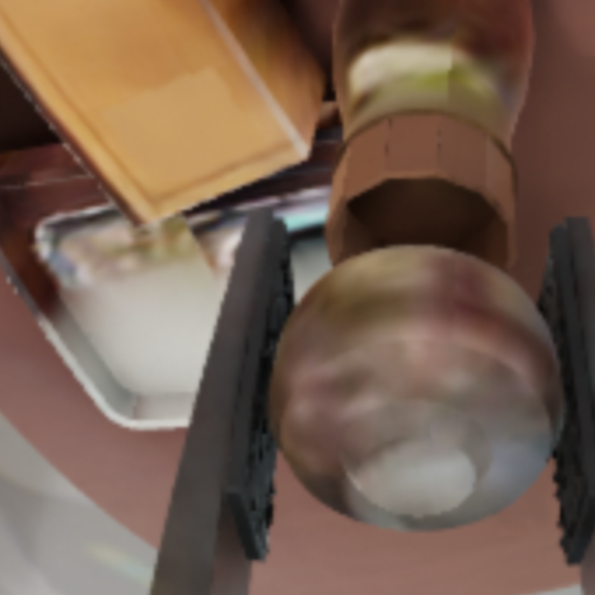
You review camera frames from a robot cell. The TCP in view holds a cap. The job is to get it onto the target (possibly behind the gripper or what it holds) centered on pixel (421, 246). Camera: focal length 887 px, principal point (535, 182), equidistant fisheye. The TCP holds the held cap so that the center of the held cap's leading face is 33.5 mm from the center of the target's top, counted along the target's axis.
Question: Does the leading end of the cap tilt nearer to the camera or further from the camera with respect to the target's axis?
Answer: further

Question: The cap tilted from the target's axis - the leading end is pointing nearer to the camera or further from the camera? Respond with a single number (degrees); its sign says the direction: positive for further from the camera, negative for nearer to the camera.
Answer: 11.1

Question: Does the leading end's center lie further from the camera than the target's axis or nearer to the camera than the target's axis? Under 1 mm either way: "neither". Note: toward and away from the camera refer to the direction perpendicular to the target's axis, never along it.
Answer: nearer

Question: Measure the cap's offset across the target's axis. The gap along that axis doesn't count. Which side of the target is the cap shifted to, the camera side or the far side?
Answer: The camera side, 8 mm.
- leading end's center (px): (416, 355)
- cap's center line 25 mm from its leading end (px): (416, 472)
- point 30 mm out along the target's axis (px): (415, 370)
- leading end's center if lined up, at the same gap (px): (415, 386)
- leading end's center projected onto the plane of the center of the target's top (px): (422, 214)
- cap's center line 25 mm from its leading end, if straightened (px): (412, 493)
